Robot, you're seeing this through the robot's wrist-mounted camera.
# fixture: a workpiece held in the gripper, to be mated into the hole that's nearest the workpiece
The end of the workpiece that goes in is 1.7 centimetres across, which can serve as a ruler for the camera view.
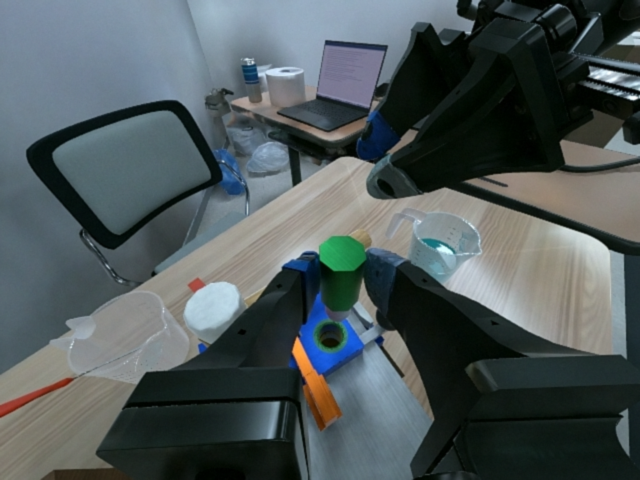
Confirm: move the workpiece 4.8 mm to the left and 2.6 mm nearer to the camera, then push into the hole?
Yes. It's already straight, so go ahead.
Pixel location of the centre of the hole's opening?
(330, 334)
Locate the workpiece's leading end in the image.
(337, 312)
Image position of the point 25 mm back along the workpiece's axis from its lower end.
(339, 293)
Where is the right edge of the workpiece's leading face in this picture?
(348, 312)
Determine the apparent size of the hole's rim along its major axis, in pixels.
26
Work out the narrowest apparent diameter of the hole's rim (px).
25
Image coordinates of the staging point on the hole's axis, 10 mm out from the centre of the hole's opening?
(330, 329)
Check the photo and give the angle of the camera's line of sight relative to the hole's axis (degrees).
22
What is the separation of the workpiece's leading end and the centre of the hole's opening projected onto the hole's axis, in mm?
33.1
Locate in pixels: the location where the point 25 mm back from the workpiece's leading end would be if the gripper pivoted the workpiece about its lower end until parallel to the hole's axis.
(338, 292)
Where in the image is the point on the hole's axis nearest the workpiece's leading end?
(330, 315)
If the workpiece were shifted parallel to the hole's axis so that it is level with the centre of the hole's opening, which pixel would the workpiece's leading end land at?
(336, 331)
